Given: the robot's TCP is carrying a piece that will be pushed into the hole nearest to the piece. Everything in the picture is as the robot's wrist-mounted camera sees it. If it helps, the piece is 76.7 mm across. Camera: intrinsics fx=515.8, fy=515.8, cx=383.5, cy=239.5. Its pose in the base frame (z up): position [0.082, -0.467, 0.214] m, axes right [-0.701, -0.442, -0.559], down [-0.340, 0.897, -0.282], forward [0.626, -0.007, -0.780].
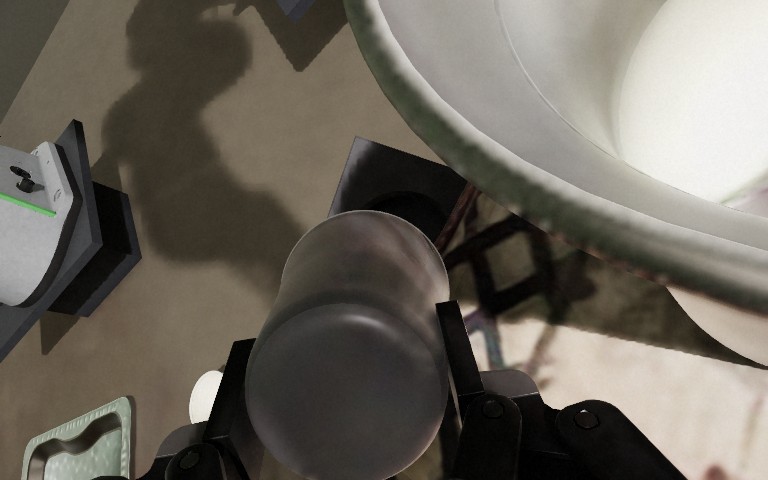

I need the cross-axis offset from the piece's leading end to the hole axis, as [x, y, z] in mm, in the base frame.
[-3.9, -27.1, -2.8]
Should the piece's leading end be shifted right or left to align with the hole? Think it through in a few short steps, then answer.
Leading end at (364, 293), hole at (402, 248)
Gap along the axis ≈ 111.6 mm
Pushed straight in, it lands at (378, 281)
Its miss has a component of 24.3 px left
Scale that way ≈ 1.49 px/mm
Offset = 24.3 / 1.49 = 16.3 mm
Answer: right
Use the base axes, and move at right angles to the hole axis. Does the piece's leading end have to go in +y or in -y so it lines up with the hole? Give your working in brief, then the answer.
Move right ≈ 16.3 mm, along [-0.73, -0.44, -0.52]
Move down in the image ≈ -22.1 mm, along [-0.36, 0.90, -0.26]
y: 16.3 × -0.44 + -22.1 × 0.9 = -27.1 mm
Answer: -y
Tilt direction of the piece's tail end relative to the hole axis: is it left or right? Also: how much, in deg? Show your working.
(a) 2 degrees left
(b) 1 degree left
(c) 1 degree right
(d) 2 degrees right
Leading end at (364, 293)
50 mm back along its center line: (358, 327)
If it were straight, that would be at (353, 304)
The difference has a component of 4.5 px right
At about 2.77 px/mm, that's 4.5 / 2.77 = 1.6 mm
Its tail end leans asin(1.6 / 50) = 2° that way, so its leading end points left
Answer: d
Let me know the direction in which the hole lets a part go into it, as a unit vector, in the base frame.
[0.58, 0.00, -0.81]
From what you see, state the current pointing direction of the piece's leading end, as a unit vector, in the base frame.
[0.66, -0.14, -0.74]
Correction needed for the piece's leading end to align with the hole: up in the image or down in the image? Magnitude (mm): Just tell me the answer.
up, 22.1 mm
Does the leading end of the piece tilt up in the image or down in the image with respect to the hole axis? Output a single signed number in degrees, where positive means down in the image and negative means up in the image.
-10
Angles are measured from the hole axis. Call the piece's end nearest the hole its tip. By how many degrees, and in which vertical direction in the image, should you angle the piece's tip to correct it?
10° down
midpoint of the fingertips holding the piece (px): (352, 340)
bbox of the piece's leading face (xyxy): [281, 210, 449, 373]
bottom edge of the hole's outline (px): (402, 307)
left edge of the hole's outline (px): (344, 248)
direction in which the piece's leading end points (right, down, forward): [0.01, -0.14, 0.99]
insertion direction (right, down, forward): [0.04, 0.03, 1.00]
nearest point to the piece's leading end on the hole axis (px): (400, 245)
